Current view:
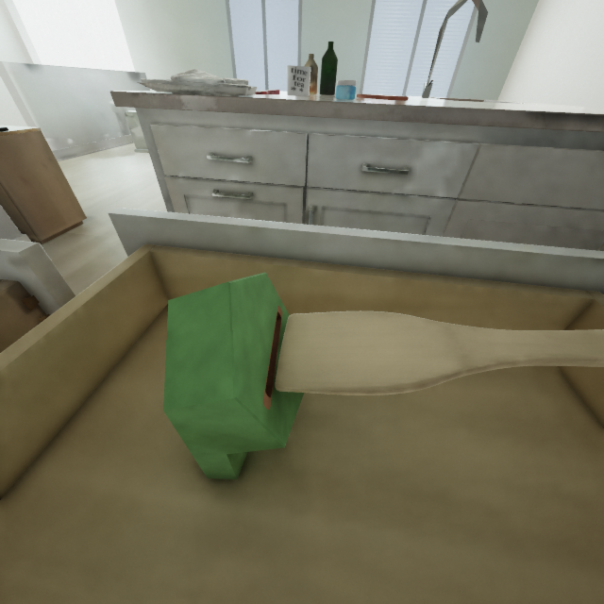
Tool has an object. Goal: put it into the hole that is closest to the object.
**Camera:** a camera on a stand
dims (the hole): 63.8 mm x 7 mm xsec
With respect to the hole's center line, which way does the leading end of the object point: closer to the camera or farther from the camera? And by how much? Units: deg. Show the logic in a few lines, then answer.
If it were straight, the object would be seen about 69° from end-on
It's seen about 77° from end-on
Its tail end leans 77 - 69 = 8° farther from the camera, so its leading end points closer to the camera
Answer: closer, 8°

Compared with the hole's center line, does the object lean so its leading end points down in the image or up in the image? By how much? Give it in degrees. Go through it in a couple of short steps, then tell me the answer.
Leading end at (281, 347)
50 mm back along its center line: (363, 347)
If it were straight, that would be at (360, 329)
The difference has a component of 18.5 px down in the image
At about 1.74 px/mm, that's 18.5 / 1.74 = 10.6 mm
Its tail end leans asin(10.6 / 50) = 12° that way, so its leading end points up in the image
Answer: up, 12°

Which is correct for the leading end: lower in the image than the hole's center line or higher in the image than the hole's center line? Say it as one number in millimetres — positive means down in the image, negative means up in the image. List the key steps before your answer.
Leading end at (281, 347), hole at (274, 348)
Gap along the axis ≈ 4.3 mm
Pushed straight in, it lands at (274, 348)
Its miss has a component of 0.1 px down in the image
Scale that way ≈ 1.61 px/mm
Offset = 0.1 / 1.61 = 0.1 mm
Answer: +0.1

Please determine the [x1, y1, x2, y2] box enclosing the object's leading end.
[272, 315, 287, 388]

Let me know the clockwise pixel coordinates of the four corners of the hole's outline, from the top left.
(277, 310), (281, 317), (270, 399), (265, 392)

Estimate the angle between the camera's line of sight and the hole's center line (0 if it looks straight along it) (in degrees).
67°

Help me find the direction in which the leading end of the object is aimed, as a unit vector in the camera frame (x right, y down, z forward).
[-0.99, 0.02, 0.14]

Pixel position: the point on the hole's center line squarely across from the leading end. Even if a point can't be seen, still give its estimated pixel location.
(281, 347)

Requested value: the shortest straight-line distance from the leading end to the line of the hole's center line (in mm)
0.4 mm
